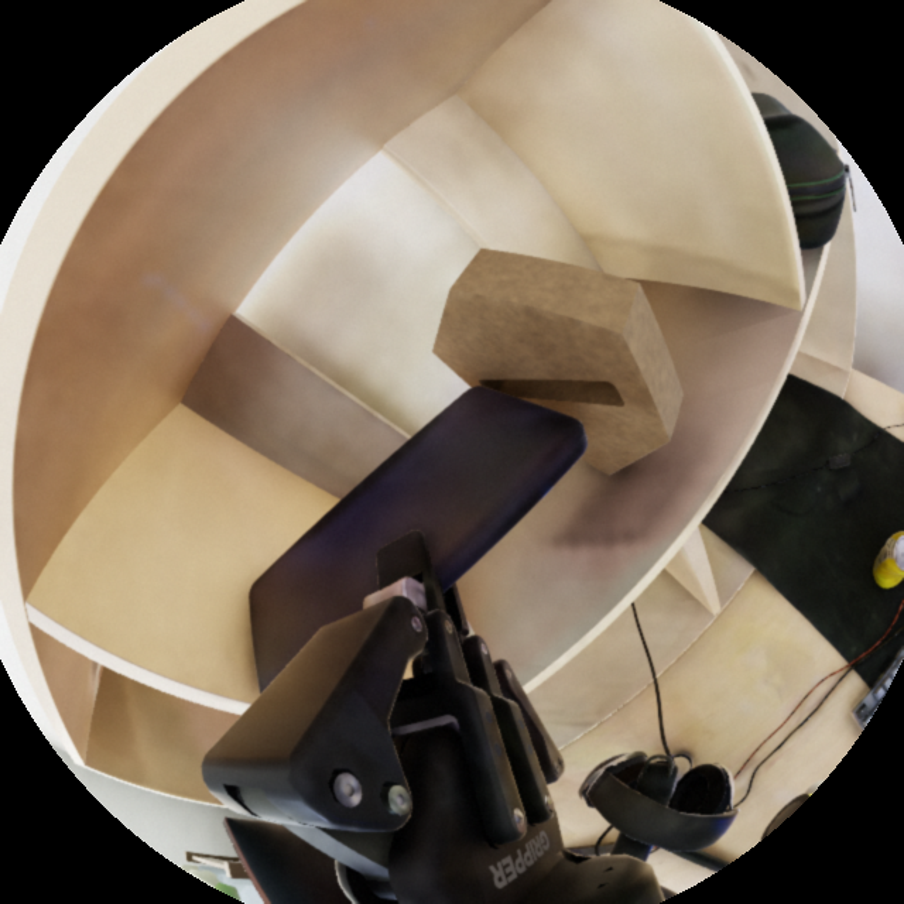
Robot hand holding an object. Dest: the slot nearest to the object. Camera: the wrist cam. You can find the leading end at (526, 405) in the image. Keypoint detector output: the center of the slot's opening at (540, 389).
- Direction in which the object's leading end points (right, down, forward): [0.73, -0.66, 0.17]
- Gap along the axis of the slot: 11 mm
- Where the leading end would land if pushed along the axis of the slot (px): (536, 386)
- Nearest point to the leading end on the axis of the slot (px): (531, 408)
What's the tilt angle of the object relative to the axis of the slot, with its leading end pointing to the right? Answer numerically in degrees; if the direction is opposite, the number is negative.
18
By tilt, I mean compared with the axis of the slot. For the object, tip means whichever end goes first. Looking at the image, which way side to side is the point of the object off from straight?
Right
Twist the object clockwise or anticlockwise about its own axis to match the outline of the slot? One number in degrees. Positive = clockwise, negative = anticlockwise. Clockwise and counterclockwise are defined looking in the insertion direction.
-4
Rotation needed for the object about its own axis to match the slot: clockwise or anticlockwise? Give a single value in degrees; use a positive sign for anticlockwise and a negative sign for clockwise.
4
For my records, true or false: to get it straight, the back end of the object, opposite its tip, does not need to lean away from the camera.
False
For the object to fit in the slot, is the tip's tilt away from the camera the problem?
Yes
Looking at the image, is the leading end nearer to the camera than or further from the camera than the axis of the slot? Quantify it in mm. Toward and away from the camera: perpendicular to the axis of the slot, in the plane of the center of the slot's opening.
0 mm
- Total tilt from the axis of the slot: 18 deg
